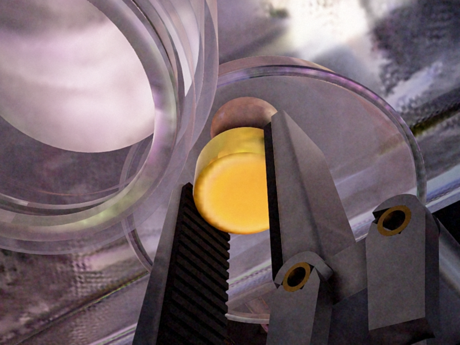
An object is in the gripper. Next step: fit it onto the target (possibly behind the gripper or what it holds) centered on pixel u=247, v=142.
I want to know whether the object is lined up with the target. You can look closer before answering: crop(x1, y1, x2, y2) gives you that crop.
crop(180, 90, 330, 240)
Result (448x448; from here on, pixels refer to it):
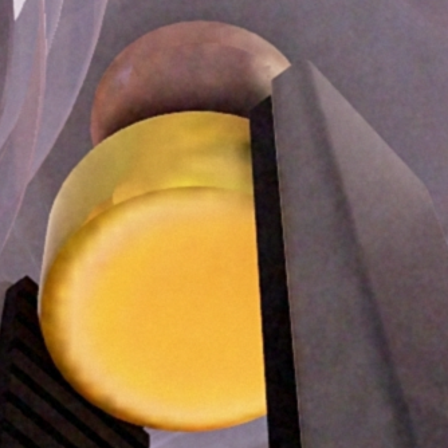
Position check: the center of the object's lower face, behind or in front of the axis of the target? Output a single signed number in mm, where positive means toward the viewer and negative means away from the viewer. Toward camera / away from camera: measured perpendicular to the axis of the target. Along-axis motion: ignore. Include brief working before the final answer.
Leading end at (191, 237), target at (202, 156)
Gap along the axis ≈ 5.6 mm
Pushed straight on, it lands at (189, 212)
Its miss has a component of 54.7 px away from the viewer
Scale that way ≈ 8.15 px/mm
Offset = 54.7 / 8.15 = 6.7 mm
=> -6.7
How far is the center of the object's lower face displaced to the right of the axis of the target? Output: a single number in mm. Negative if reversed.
-1.9
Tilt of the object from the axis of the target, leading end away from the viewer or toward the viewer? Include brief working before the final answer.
Leading end at (191, 237)
10 mm back along its center line: (195, 293)
If it were straight, that would be at (195, 284)
The difference has a component of 9.2 px away from the viewer
At about 8.44 px/mm, that's 9.2 / 8.44 = 1.1 mm
Its rear end leans asin(1.1 / 10) = 6° that way, so its leading end points toward the viewer
=> Toward
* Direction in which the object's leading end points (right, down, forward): [-0.02, -0.58, 0.82]
